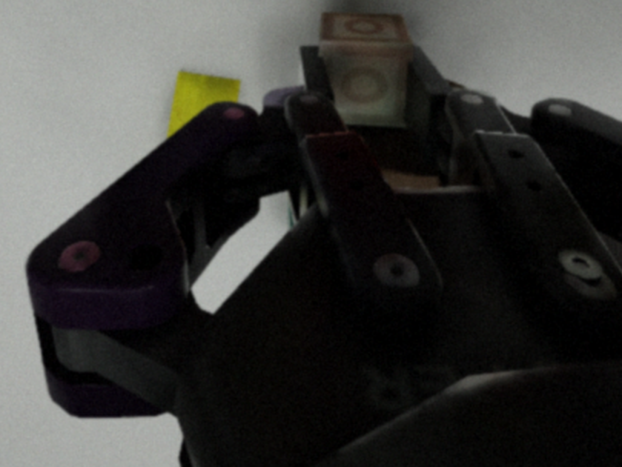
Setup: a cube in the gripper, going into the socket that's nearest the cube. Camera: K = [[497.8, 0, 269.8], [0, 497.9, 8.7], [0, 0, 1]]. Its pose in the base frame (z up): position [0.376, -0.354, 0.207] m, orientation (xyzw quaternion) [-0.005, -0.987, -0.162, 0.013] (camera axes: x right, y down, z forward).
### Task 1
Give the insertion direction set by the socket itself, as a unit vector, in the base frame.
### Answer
[0.00, 1.00, 0.00]

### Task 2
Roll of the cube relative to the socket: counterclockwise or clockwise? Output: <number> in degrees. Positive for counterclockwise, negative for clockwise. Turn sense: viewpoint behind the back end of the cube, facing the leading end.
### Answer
-7

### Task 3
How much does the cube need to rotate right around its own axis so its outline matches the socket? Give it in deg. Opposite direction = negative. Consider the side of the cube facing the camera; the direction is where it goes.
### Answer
7

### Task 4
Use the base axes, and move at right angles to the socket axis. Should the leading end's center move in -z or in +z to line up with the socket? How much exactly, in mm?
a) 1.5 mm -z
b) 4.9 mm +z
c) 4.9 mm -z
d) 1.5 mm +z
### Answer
d

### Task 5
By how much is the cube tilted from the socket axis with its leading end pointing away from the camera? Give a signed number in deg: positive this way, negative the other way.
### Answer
0

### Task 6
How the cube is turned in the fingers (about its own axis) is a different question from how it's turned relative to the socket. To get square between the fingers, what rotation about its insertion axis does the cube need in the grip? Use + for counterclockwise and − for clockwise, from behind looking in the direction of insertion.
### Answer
7°

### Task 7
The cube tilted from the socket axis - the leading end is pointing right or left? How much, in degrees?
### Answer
0°

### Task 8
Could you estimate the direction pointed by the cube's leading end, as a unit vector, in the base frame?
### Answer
[0.00, 1.00, 0.00]
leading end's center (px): [359, 103]
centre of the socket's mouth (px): [401, 111]
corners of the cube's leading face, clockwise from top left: [319, 83], [396, 86], [407, 128], [316, 123]
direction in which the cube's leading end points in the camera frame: [0.01, 0.95, 0.32]
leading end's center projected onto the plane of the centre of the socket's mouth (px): [359, 110]
